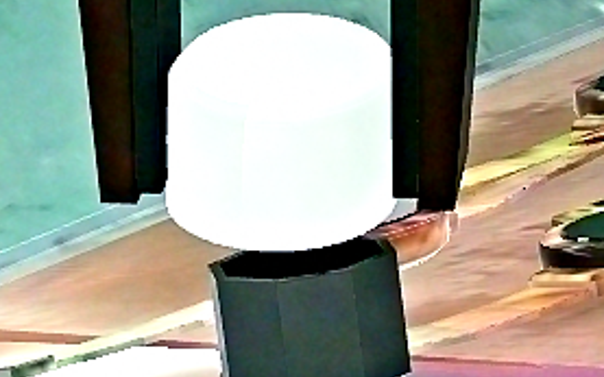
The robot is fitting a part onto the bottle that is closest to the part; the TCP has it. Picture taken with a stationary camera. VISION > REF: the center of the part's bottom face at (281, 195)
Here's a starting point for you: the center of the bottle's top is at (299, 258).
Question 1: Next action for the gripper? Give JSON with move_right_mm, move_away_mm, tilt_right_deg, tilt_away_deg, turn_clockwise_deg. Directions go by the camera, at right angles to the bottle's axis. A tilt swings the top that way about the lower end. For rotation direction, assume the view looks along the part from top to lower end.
{"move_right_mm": 1.2, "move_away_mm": -4.3, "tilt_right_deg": -6, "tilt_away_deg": 17, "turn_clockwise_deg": 0}
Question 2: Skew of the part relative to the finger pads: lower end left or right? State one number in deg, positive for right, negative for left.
-1
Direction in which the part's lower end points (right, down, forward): [0.06, 0.83, 0.55]
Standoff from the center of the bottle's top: 7 mm
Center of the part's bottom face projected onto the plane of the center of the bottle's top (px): (288, 252)
